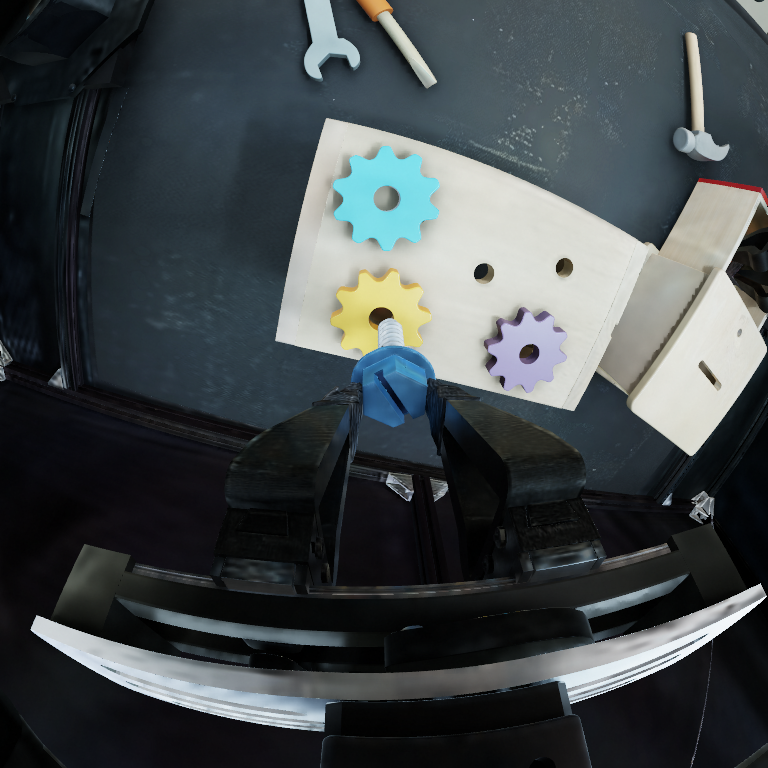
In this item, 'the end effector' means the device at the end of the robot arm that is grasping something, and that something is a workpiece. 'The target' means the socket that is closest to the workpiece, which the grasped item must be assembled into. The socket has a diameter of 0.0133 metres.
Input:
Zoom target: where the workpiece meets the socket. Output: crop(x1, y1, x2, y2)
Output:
crop(340, 290, 450, 400)
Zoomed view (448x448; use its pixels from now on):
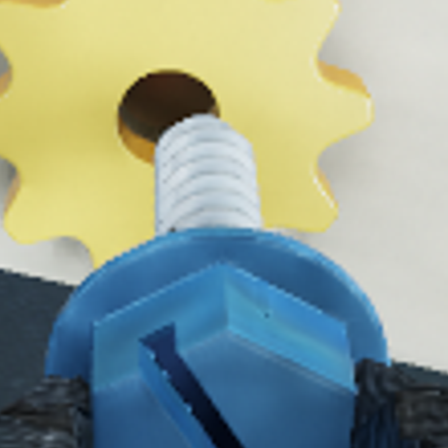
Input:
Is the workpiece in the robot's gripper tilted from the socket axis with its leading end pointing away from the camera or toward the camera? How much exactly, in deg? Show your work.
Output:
If it were straight, the workpiece would be seen about 21° from end-on
It's seen about 28° from end-on
Its back end leans 28 - 21 = 7° away from the camera, so its leading end points toward the camera
Answer: Toward, 7°
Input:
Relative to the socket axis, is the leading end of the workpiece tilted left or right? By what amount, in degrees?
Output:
Right, 3°
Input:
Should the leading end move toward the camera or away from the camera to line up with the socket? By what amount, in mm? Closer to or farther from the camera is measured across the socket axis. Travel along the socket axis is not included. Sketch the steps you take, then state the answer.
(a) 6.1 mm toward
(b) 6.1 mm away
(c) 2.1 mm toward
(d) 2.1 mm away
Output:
Leading end at (198, 154), socket at (168, 119)
Gap along the axis ≈ 8.7 mm
Pushed straight in, it lands at (194, 130)
Its miss has a component of 15.1 px away from the camera
Scale that way ≈ 7.24 px/mm
Offset = 15.1 / 7.24 = 2.1 mm
Answer: c
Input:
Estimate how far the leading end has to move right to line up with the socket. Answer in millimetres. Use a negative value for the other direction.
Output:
-3.2
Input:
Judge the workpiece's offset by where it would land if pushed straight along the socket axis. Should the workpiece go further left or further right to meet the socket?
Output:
left
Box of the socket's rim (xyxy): [116, 70, 219, 167]
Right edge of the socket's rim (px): (219, 112)
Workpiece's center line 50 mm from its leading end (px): (212, 394)
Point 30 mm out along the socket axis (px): (178, 207)
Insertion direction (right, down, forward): [-0.05, -0.48, 0.87]
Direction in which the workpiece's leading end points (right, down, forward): [-0.02, -0.59, 0.81]
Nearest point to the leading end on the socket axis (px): (171, 142)
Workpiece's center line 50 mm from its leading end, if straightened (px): (228, 337)
